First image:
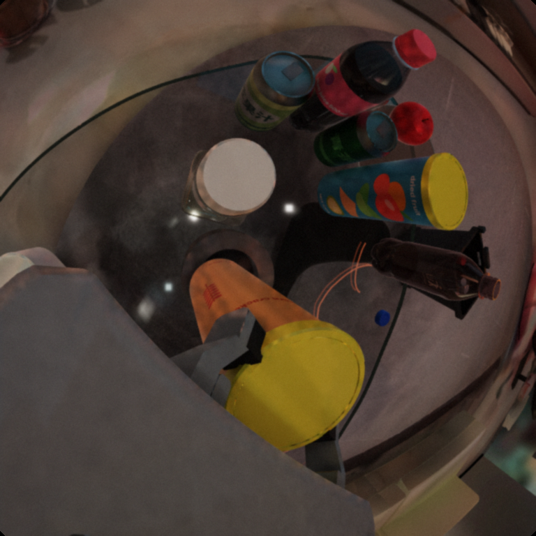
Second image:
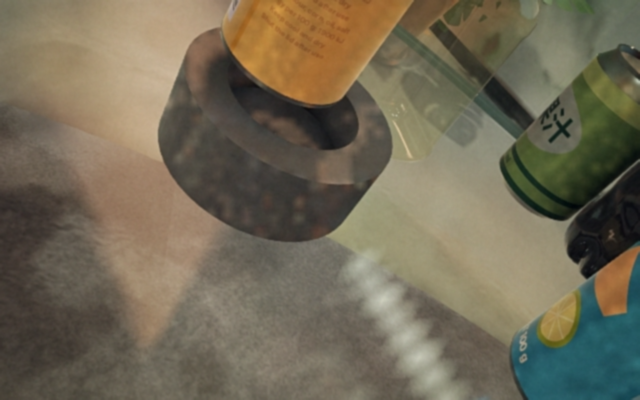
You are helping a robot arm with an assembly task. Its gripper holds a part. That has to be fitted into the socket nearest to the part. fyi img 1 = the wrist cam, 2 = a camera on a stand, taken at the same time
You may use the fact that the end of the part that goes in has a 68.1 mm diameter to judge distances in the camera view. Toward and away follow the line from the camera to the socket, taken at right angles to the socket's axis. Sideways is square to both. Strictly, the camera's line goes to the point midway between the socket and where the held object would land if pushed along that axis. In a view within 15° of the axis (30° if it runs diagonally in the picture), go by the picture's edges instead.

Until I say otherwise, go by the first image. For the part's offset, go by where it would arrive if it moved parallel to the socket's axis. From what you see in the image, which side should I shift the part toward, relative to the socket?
The right
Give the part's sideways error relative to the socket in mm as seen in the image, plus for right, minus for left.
-15.0 mm
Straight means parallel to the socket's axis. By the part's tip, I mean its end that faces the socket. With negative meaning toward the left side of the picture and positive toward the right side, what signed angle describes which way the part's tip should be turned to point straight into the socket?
+3°
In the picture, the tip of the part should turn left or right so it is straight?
right
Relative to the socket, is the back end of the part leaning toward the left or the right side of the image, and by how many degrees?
Toward the right side, 3 degrees
